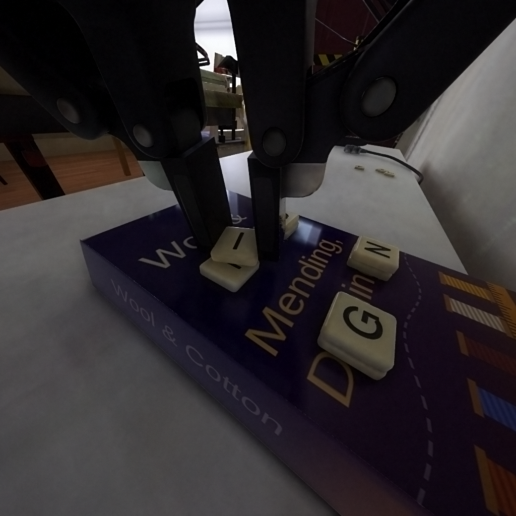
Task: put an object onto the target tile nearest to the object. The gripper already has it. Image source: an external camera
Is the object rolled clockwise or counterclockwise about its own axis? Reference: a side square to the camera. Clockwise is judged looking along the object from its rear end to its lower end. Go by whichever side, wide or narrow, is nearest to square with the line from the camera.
clockwise

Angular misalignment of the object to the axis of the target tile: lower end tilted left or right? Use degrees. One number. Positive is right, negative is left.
9

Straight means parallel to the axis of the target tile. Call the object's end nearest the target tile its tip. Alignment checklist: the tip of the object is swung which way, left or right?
right

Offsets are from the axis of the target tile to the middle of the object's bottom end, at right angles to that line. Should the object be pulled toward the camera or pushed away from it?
pulled

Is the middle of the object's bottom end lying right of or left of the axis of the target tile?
right

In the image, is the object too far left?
No

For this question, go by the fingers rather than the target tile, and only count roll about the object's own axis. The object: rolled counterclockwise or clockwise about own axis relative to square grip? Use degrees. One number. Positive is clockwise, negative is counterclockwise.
-1

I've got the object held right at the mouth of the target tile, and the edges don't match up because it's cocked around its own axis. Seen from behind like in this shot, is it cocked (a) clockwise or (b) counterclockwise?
b

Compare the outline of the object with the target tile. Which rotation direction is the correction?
Clockwise

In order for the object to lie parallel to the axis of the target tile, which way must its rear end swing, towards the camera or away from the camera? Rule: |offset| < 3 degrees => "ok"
away

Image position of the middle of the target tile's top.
[230, 262]

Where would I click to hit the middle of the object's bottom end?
[239, 248]

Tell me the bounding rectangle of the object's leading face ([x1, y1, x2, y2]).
[211, 232, 265, 267]

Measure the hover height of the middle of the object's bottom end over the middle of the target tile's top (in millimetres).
4.0 mm

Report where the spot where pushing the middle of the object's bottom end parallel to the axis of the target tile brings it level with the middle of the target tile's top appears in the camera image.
[239, 255]
